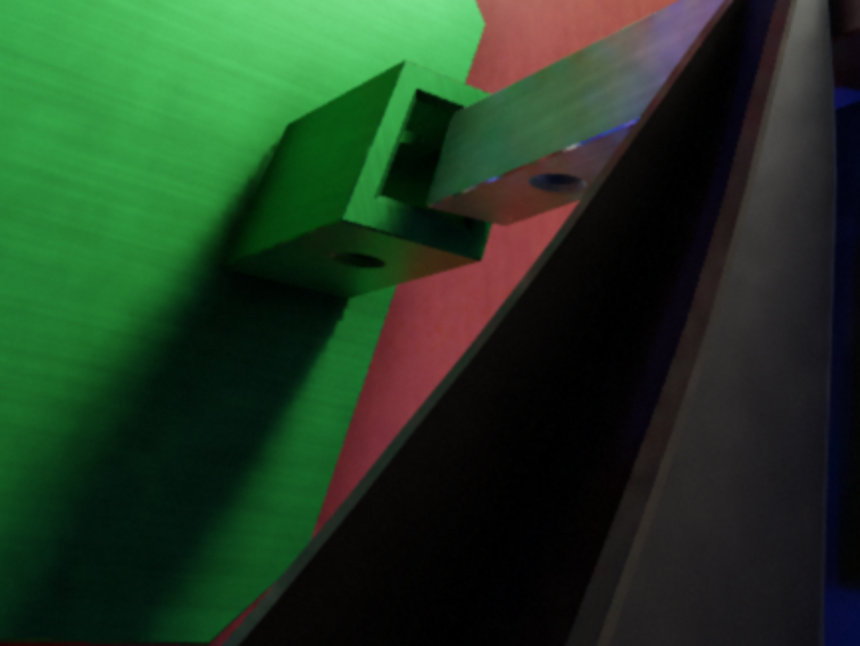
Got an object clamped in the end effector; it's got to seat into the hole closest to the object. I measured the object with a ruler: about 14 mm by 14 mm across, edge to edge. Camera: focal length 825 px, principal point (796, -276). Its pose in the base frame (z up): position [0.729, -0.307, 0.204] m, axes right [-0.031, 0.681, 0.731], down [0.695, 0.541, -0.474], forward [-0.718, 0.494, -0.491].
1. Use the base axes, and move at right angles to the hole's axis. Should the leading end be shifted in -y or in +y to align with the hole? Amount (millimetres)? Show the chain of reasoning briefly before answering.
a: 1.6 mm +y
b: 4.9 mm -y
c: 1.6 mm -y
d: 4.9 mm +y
Move down in the image ≈ -3.7 mm, along [0.83, 0.55, 0.00]
Move away from the camera ≈ -3.4 mm, along [-0.55, 0.83, 0.00]
y: -3.7 × 0.55 + -3.4 × 0.83 = -4.9 mm
Answer: b
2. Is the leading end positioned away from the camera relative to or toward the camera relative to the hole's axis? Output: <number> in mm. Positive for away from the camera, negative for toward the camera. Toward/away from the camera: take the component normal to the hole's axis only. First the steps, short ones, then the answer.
Leading end at (471, 172), hole at (442, 157)
Gap along the axis ≈ 1.3 mm
Pushed straight in, it lands at (466, 174)
Its miss has a component of 20.7 px away from the camera
Scale that way ≈ 6.06 px/mm
Offset = 20.7 / 6.06 = 3.4 mm
Answer: 3.4
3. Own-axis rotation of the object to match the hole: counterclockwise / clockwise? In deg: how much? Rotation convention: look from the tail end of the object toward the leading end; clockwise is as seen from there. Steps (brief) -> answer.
Across its leading end, its midline runs from (459, 217) to (482, 130)
Matched to the hole, that would run from (457, 216) to (483, 131)
So it's rolled about 3° counterclockwise
Answer: clockwise, 3°
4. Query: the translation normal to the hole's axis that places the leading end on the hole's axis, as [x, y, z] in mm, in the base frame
[-1.2, -4.9, 0.0]
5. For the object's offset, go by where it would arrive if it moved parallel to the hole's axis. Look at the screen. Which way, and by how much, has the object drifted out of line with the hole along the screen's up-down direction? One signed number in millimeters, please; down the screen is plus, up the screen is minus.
+3.7 mm
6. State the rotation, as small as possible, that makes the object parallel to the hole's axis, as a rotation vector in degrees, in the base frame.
[-1, 1, 0]
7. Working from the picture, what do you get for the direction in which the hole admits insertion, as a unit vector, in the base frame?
[0.00, 0.00, -1.00]
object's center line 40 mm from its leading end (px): (622, 107)
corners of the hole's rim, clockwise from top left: (417, 92), (498, 123), (468, 224), (378, 197)
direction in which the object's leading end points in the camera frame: [-0.72, 0.49, 0.49]
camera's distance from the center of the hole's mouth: 16.2 cm
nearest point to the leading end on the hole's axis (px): (446, 156)
